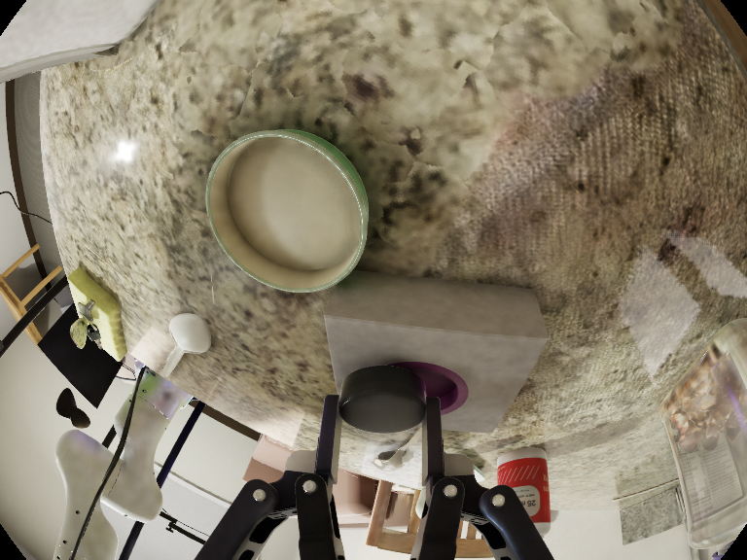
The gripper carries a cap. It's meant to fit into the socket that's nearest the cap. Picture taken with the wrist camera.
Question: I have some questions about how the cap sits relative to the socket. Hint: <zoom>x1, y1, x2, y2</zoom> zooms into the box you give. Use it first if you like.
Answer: <zoom>270, 280, 520, 530</zoom>
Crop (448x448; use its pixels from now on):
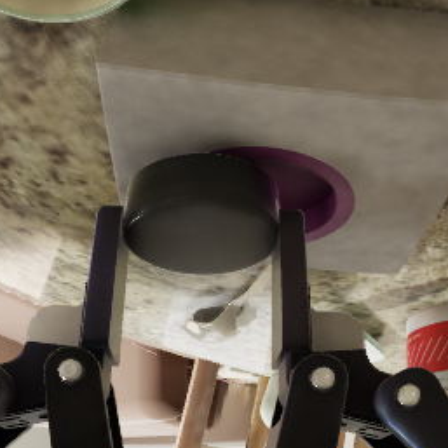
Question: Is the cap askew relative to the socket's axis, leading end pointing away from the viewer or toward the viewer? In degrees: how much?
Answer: 1° away
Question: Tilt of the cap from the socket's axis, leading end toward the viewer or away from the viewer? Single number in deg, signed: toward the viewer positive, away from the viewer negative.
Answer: -1
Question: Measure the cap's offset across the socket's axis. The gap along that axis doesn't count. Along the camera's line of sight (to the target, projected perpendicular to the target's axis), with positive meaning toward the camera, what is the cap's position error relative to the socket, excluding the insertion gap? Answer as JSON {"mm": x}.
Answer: {"mm": 5.6}
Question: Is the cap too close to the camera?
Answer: Yes.
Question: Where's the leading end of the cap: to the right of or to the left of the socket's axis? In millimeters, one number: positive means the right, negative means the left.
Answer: -16.1
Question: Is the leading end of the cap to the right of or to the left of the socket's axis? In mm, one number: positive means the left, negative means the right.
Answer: +16.1
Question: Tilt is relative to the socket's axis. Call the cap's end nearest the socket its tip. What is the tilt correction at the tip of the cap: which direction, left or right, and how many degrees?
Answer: Right, 8°
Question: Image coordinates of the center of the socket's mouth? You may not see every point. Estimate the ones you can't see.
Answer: (262,203)
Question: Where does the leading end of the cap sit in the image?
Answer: (202,197)
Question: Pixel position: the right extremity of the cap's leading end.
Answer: (277,198)
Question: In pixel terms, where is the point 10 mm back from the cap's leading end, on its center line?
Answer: (201,229)
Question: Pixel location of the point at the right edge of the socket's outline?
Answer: (335,211)
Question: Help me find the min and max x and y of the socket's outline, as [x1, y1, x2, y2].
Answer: [188, 158, 337, 239]
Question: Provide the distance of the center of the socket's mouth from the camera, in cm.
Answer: 15.5 cm
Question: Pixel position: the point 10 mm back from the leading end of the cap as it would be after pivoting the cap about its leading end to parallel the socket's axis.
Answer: (196,229)
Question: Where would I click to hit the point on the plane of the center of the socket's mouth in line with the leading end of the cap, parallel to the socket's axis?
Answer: (205,183)
